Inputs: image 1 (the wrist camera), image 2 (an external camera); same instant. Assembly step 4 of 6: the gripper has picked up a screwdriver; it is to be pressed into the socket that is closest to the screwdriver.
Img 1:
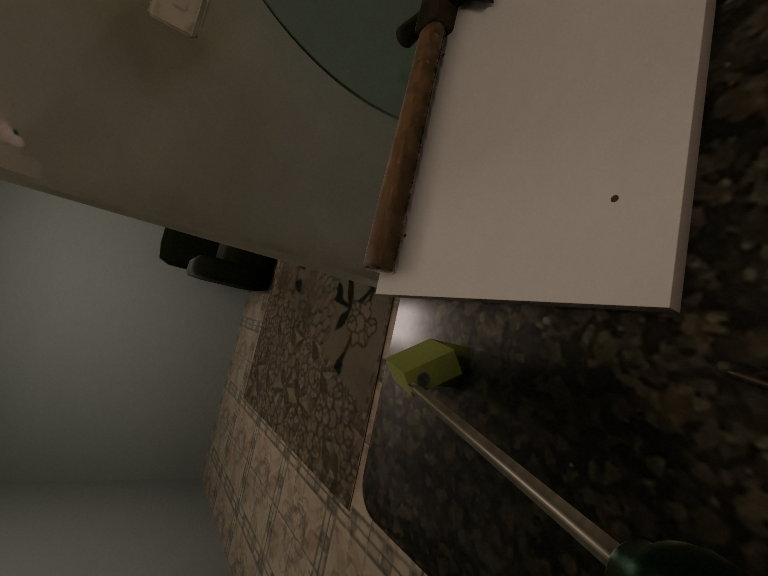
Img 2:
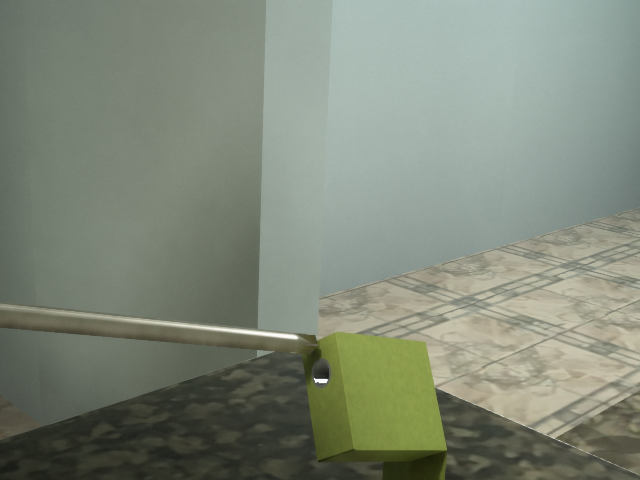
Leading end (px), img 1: (411, 385)
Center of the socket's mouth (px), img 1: (423, 379)
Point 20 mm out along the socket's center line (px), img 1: (437, 389)
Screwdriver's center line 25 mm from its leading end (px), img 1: (427, 399)
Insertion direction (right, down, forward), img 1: [-0.26, -0.04, 0.96]
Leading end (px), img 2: (315, 344)
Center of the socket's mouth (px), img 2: (321, 373)
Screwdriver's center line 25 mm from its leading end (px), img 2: (246, 338)
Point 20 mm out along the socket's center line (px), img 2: (265, 369)
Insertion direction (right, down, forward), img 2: [0.75, 0.15, 0.65]
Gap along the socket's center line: 0.8 mm
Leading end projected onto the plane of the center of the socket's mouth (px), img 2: (317, 345)
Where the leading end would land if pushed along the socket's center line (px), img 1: (410, 384)
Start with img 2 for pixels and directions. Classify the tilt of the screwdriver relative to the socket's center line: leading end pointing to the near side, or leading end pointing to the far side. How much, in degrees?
Far side, 1°
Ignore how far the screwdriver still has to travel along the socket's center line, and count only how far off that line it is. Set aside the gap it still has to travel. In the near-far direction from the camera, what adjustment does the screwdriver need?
Move it nearer the camera.
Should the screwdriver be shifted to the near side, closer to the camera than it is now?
Yes
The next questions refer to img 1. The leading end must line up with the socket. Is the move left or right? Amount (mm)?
Right, 7.8 mm
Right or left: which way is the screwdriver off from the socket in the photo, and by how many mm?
Left, 7.8 mm
